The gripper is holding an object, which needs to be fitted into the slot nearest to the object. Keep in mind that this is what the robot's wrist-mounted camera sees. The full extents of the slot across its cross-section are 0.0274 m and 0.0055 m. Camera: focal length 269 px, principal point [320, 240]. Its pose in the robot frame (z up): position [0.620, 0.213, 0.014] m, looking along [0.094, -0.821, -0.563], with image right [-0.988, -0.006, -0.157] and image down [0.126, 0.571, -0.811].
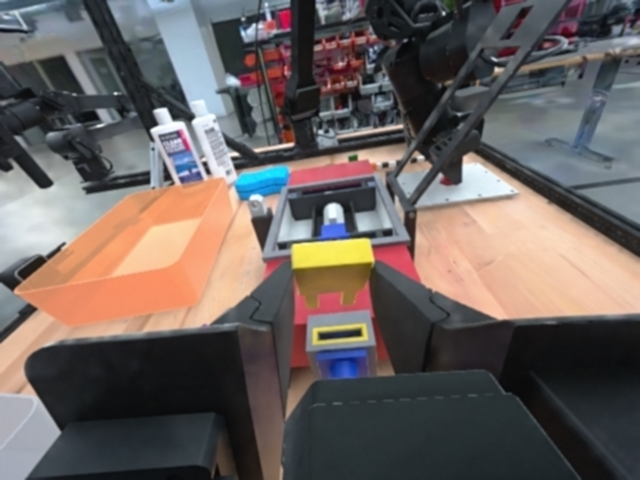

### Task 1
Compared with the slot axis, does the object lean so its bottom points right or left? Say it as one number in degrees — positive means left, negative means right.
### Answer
5
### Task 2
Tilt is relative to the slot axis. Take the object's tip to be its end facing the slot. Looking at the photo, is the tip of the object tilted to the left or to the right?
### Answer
To the left.
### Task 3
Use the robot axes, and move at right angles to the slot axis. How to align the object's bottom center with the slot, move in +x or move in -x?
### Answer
-x
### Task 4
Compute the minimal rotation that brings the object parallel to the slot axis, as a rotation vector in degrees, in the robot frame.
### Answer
[23, 8, 0]
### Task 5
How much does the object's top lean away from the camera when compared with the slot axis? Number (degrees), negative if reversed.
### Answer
-24
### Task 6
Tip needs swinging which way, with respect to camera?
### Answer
Toward the camera.
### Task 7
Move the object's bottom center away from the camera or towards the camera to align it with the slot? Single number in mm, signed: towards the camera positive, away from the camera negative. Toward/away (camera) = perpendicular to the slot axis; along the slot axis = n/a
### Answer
-1.4
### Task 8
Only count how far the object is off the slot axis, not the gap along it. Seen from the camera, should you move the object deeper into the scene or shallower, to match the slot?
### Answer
Deeper
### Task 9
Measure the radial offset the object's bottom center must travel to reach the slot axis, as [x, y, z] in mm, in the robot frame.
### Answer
[-2.3, -1.7, 0.0]
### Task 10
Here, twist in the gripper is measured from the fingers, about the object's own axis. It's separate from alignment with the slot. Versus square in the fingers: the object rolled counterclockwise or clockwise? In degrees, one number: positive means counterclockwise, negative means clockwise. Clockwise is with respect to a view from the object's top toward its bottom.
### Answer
2
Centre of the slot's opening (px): [339, 333]
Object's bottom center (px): [329, 305]
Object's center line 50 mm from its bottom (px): [331, 265]
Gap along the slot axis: 28.7 mm
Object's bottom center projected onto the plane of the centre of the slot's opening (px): [336, 336]
